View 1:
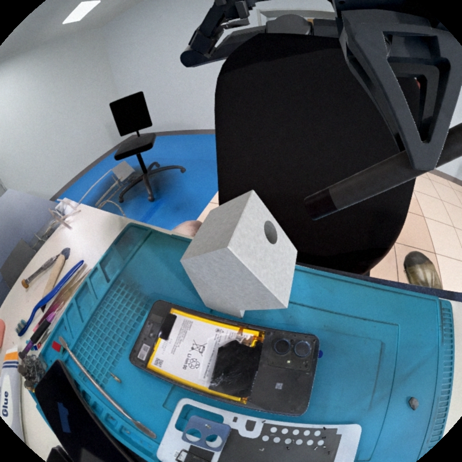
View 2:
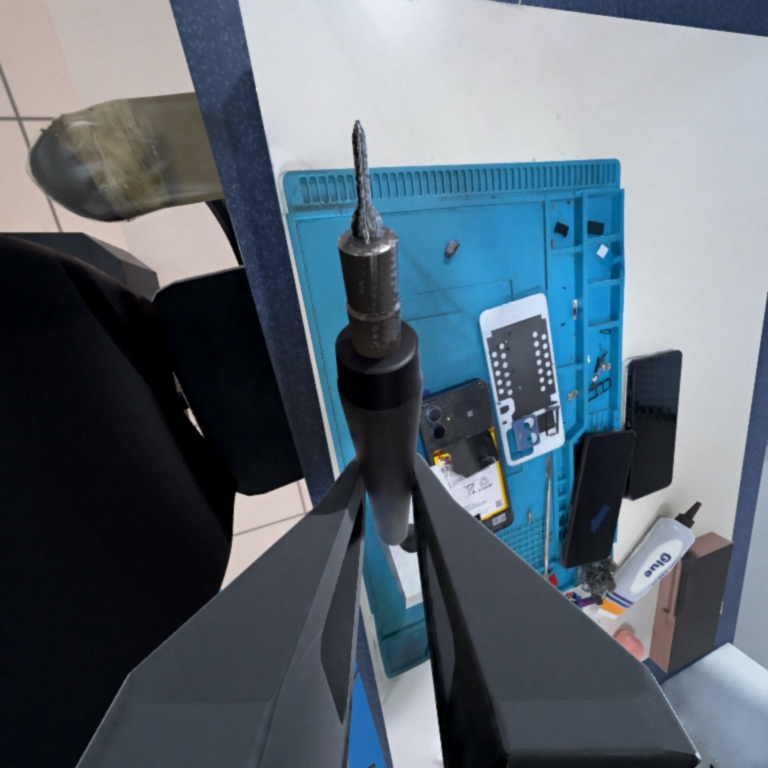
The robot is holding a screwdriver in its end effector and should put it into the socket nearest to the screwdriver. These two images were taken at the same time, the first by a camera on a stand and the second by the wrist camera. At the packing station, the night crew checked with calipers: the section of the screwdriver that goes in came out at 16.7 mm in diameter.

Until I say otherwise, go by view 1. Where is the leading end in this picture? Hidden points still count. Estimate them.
x=309, y=209

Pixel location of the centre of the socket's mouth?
x=271, y=232

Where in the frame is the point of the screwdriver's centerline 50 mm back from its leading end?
x=376, y=179

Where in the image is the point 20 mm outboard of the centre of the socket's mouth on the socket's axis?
x=295, y=224

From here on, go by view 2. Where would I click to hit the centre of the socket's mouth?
x=411, y=537

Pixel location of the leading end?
x=393, y=529

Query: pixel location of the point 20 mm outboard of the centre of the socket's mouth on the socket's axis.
x=411, y=527

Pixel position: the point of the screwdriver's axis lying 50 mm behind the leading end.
x=390, y=503

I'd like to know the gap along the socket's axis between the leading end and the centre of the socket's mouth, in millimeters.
29.9 mm

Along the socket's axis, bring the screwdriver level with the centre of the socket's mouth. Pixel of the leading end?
x=394, y=544

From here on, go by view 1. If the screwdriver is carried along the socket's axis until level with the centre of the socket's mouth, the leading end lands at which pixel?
x=273, y=221

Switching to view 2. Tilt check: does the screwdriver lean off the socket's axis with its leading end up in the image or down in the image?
Up

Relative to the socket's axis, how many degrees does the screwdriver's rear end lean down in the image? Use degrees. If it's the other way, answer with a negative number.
4.6

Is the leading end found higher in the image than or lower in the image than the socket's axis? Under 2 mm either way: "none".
Lower

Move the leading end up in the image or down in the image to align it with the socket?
Up

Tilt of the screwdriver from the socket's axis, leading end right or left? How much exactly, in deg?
Left, 0.8°

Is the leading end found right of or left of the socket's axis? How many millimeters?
Left, 10.6 mm
